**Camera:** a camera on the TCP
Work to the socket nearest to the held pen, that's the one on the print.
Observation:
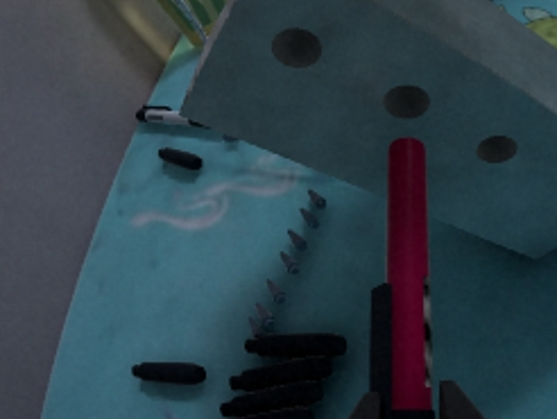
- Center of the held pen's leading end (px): [406, 147]
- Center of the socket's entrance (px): [406, 102]
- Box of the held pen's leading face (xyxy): [387, 136, 425, 157]
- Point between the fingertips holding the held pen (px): [409, 407]
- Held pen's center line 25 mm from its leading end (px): [407, 233]
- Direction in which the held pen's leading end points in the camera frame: [-0.01, -0.89, 0.45]
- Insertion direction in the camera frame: [-0.02, -0.83, 0.56]

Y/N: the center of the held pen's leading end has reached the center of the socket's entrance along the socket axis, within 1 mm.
No
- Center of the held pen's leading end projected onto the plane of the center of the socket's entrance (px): [406, 112]
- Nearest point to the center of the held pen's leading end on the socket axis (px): [407, 137]

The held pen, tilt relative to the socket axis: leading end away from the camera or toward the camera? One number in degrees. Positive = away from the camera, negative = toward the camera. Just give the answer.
-7

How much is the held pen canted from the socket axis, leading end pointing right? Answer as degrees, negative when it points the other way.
0

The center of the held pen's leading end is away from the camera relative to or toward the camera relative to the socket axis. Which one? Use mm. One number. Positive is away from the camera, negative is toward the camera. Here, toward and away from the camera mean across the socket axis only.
3.9

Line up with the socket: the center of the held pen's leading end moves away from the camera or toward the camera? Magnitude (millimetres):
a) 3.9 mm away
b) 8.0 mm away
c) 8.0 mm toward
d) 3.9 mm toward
d

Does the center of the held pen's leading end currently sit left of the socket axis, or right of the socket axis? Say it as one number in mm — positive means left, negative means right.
0.2
